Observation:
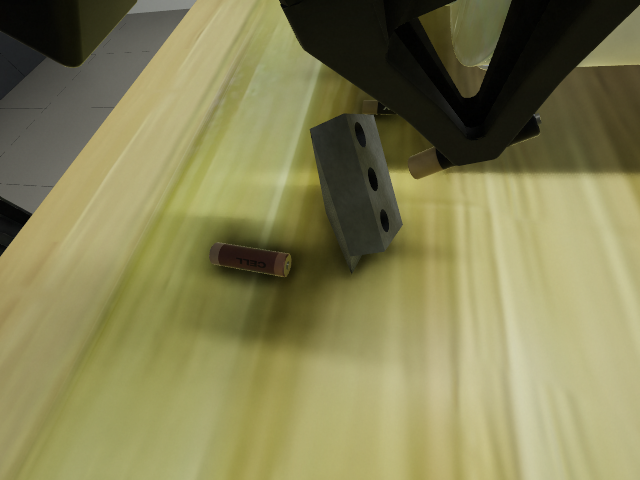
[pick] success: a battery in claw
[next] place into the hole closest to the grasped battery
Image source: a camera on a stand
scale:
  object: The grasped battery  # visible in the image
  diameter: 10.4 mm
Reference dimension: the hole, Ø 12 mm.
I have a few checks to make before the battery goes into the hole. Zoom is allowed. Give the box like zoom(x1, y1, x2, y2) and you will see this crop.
zoom(340, 100, 470, 230)
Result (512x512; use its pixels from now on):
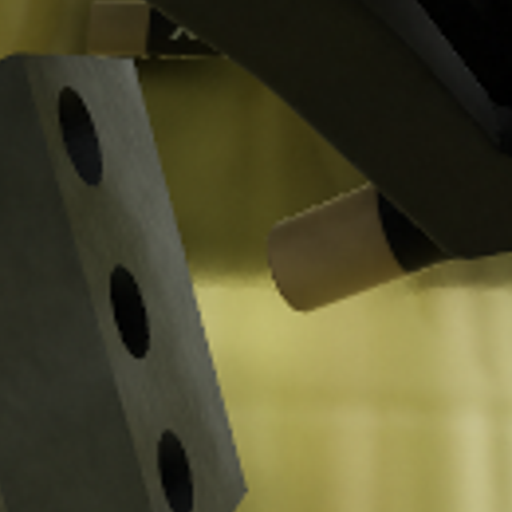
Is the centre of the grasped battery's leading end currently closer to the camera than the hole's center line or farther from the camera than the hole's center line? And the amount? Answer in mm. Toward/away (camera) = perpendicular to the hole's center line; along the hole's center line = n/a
5.1 mm closer
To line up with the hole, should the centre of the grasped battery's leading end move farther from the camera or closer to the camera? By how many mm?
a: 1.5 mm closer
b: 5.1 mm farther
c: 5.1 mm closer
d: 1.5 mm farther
b
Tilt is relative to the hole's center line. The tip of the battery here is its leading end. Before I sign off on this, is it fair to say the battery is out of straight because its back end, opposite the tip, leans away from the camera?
No
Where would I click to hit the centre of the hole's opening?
x=130, y=312
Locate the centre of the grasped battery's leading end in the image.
x=287, y=270
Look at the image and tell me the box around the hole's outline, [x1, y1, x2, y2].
[109, 264, 149, 359]
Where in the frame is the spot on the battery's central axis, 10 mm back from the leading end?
x=377, y=234
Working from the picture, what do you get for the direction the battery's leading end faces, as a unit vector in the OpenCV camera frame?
[-0.72, 0.20, 0.67]
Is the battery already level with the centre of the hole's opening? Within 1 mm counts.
No
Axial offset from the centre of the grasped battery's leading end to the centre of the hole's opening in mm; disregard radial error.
20.2 mm
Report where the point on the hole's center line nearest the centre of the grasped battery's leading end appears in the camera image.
x=295, y=264
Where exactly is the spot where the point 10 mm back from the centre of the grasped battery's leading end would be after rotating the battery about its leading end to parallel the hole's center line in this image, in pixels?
x=382, y=242
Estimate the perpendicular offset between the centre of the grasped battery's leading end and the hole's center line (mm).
5.1
